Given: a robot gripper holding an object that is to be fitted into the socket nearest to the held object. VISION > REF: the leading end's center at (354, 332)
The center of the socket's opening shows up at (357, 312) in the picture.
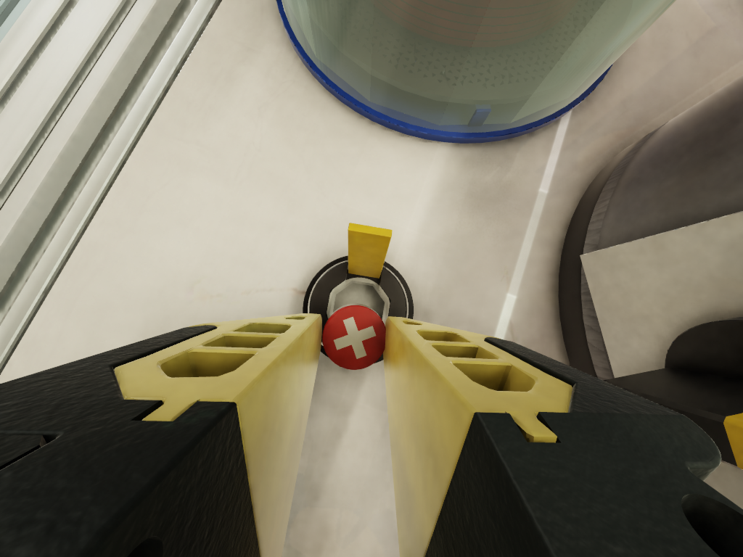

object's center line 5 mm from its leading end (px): (354, 335)
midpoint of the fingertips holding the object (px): (355, 328)
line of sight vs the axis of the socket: 1 degree
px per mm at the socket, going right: 2.4
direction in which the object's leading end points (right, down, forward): [-0.07, 0.00, 1.00]
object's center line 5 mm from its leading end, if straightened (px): (354, 333)
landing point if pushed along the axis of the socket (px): (355, 330)

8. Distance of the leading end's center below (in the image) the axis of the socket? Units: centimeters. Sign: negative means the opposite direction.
+0.77

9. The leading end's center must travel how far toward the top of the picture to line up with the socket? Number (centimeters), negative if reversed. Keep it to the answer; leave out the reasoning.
+0.77
